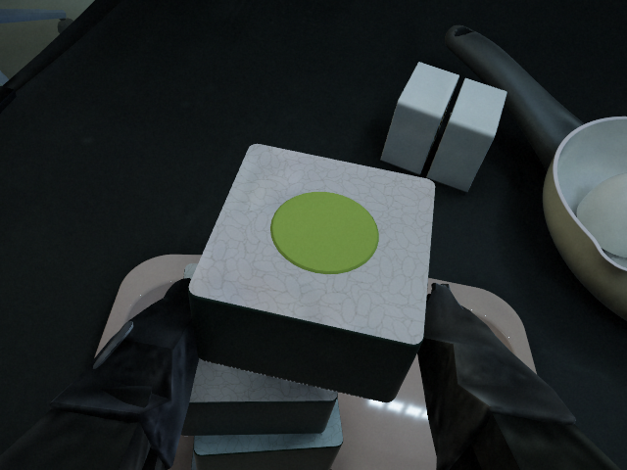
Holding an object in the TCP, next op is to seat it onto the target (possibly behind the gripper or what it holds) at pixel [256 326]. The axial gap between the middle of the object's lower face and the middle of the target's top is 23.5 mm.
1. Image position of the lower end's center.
(313, 299)
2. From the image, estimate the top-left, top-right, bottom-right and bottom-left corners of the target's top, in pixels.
(184, 261), (327, 264), (340, 401), (168, 403)
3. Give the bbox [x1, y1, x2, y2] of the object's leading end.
[193, 214, 411, 407]
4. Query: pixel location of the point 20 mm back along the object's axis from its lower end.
(324, 234)
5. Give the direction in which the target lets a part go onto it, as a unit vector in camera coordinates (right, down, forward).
[-0.12, 0.63, 0.77]
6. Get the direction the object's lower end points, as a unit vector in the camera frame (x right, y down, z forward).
[-0.09, 0.65, 0.76]
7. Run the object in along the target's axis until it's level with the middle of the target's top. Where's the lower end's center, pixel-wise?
(301, 353)
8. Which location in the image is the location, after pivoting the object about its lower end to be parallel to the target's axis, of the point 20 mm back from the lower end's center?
(327, 236)
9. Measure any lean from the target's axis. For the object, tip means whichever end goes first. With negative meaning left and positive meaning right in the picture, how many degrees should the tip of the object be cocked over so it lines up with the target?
-2°
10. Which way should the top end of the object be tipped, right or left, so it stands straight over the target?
It should be tipped right.
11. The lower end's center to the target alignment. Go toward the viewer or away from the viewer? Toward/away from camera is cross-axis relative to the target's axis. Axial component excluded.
away
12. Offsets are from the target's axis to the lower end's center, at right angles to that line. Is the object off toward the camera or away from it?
toward
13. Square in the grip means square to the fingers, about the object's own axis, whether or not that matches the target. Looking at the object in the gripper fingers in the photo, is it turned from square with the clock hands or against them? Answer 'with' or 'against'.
with
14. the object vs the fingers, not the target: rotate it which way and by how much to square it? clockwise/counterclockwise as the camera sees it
counterclockwise, 11°
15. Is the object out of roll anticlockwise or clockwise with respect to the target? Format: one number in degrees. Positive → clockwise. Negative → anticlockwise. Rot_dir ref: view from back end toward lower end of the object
15
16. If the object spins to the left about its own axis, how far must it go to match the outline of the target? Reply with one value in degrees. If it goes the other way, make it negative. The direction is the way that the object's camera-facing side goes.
-15
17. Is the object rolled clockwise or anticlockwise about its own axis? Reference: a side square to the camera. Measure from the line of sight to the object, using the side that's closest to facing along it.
clockwise
